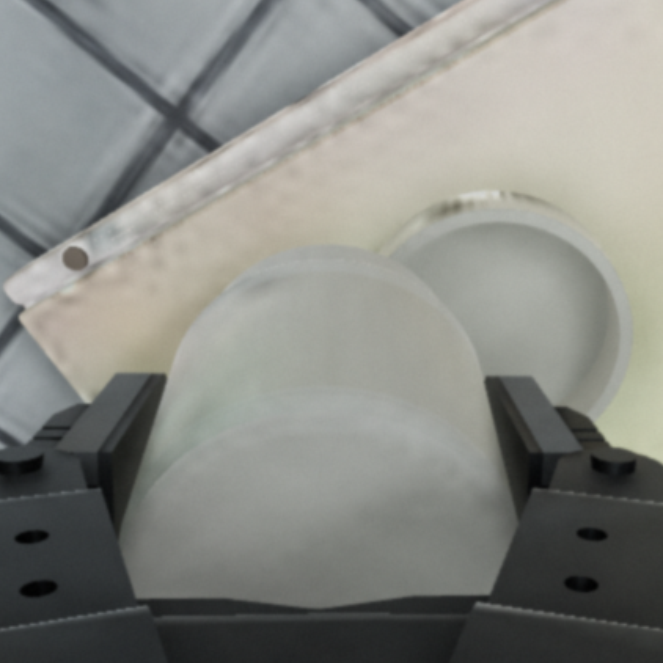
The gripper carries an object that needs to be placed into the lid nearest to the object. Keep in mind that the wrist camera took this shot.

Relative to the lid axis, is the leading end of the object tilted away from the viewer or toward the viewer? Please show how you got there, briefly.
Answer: Leading end at (329, 363)
50 mm back along its center line: (323, 562)
If it were straight, that would be at (294, 534)
The difference has a component of 29.0 px away from the viewer
At about 7.21 px/mm, that's 29.0 / 7.21 = 4.0 mm
Its tail end leans asin(4.0 / 50) = 5° that way, so its leading end points toward the viewer
Final answer: Toward

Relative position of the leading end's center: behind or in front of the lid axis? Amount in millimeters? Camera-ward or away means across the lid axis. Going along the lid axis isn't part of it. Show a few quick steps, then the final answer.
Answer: Leading end at (329, 363), lid at (495, 342)
Gap along the axis ≈ 7.5 mm
Pushed straight in, it lands at (332, 345)
Its miss has a component of 5.7 px away from the viewer
Scale that way ≈ 5.45 px/mm
Offset = 5.7 / 5.45 = 1.0 mm
Final answer: 1.0 mm behind

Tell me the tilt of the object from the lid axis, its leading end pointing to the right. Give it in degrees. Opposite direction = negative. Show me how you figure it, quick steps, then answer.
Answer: Leading end at (329, 363)
50 mm back along its center line: (323, 562)
If it were straight, that would be at (294, 534)
The difference has a component of 28.0 px to the right
At about 8.46 px/mm, that's 28.0 / 8.46 = 3.3 mm
Its tail end leans asin(3.3 / 50) = 4° that way, so its leading end points to the left
Final answer: -4

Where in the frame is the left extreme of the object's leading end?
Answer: (199, 365)

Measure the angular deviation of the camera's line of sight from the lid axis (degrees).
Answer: 23

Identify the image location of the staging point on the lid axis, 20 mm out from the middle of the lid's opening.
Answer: (504, 392)

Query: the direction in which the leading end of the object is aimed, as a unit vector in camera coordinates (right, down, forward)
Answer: [-0.07, -0.43, 0.90]

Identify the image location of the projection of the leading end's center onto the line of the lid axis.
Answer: (498, 359)
